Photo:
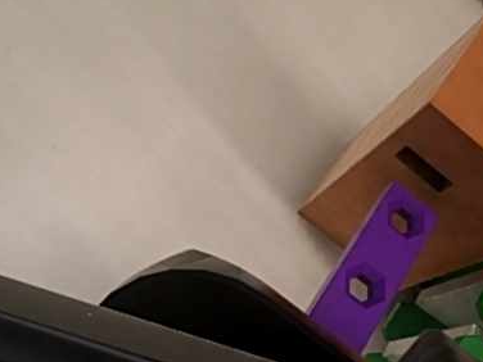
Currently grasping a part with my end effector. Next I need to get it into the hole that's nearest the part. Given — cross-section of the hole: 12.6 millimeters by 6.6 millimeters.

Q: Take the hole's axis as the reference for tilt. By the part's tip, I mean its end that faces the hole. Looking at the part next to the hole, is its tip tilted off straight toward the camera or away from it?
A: Its tip is tilted off away from the camera.

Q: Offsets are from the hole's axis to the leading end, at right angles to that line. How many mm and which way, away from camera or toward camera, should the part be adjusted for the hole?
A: 1.9 mm toward the camera.

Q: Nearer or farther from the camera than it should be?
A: farther

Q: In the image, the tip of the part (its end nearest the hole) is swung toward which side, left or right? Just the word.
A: left

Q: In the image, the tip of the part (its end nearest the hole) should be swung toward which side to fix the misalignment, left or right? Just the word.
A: right

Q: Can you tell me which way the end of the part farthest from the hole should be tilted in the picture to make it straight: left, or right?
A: Left

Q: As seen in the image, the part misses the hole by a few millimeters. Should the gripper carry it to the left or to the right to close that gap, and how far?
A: To the left, 1.7 mm

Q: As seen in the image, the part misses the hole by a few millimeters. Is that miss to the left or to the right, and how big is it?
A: To the right, 1.7 mm
